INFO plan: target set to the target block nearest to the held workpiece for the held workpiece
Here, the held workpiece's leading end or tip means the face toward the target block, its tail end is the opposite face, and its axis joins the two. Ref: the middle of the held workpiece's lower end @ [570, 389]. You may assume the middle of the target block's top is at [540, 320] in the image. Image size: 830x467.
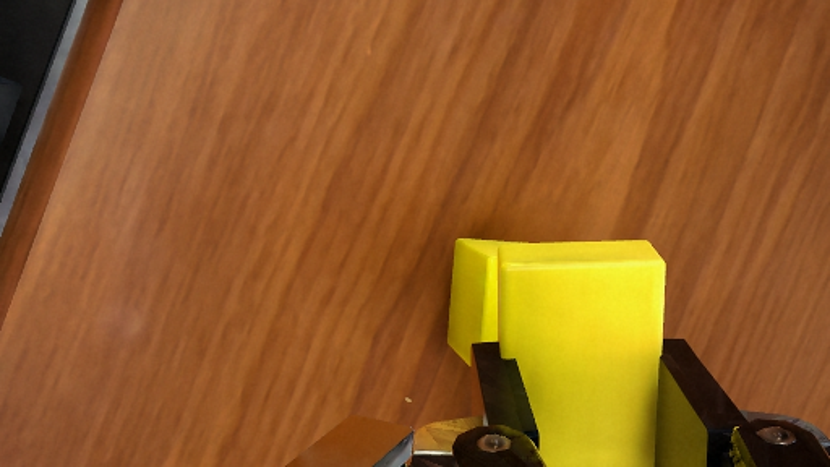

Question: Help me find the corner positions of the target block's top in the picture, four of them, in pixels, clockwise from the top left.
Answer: [488, 255], [604, 262], [590, 382], [475, 379]
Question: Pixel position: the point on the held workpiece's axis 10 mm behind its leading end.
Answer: [579, 411]
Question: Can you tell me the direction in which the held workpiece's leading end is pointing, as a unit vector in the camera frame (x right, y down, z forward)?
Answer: [-0.01, -0.24, 0.97]
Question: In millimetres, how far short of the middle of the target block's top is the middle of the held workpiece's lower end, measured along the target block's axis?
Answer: 35.7 mm
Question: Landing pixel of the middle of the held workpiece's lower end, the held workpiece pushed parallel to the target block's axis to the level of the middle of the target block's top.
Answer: [513, 342]
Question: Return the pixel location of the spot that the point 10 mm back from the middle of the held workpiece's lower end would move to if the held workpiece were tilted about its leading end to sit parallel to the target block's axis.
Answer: [590, 405]
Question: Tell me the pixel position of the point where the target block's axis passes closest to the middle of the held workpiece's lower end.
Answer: [603, 362]
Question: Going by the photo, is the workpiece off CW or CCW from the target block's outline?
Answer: It's off 8° CCW.
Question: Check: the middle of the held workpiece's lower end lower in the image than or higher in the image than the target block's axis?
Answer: Lower
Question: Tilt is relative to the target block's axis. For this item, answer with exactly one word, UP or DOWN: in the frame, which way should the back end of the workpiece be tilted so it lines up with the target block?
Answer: UP
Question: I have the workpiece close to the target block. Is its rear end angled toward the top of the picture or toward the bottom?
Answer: Bottom
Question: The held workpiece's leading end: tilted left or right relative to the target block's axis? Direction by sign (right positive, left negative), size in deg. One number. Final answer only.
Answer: +12
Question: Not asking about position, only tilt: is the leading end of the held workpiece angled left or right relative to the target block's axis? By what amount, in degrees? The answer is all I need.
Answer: Right, 12°
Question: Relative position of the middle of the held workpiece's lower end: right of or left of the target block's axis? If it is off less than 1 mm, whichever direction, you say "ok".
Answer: Left
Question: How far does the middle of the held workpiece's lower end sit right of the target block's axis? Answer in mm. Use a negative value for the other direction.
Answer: -6.8
